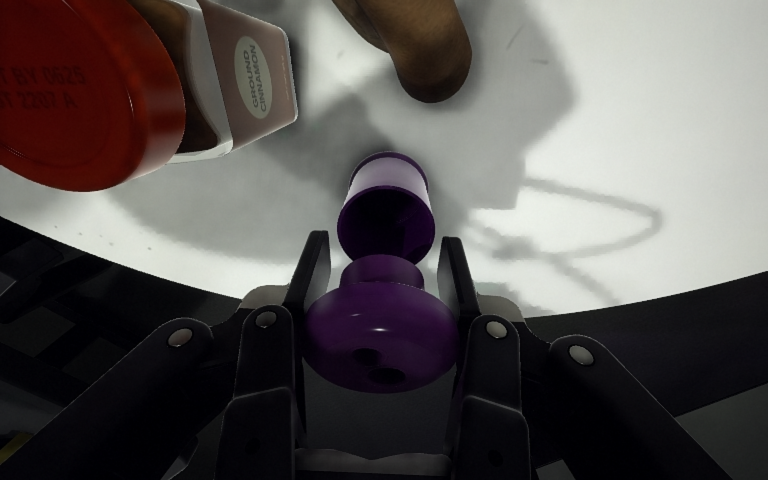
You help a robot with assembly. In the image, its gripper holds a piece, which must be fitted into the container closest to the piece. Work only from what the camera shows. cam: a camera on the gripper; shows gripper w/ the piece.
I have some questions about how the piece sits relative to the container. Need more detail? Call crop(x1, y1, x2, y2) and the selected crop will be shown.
crop(210, 110, 550, 450)
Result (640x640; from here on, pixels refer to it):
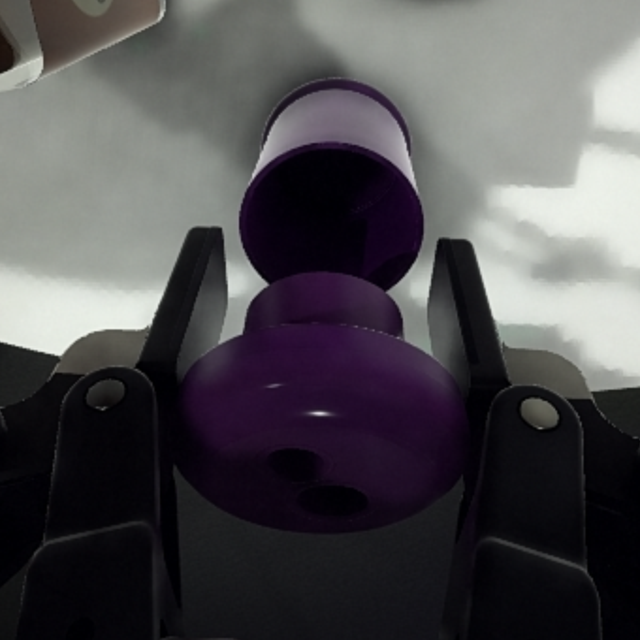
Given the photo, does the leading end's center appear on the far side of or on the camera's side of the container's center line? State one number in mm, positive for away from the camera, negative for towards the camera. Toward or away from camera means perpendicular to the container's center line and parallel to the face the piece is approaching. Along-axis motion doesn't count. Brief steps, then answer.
Leading end at [324, 327], container at [331, 231]
Gap along the axis ≈ 32.0 mm
Pushed straight in, it lands at [329, 244]
Its miss has a component of 13.2 px away from the camera
Scale that way ≈ 3.81 px/mm
Offset = 13.2 / 3.81 = 3.5 mm
Final answer: +3.5
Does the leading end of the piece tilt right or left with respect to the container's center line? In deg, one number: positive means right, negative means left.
-1
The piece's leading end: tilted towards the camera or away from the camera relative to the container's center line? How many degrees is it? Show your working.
If it were straight, the piece would be seen about 37° from end-on
It's seen about 51° from end-on
Its rear end leans 51 - 37 = 14° away from the camera, so its leading end points towards the camera
Final answer: Towards, 14 degrees
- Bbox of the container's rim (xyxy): [246, 149, 417, 302]
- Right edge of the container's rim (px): [417, 237]
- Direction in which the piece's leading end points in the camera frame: [0.03, -0.68, 0.74]
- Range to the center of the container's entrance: 13.3 cm
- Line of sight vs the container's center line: 27 degrees
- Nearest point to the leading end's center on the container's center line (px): [325, 311]
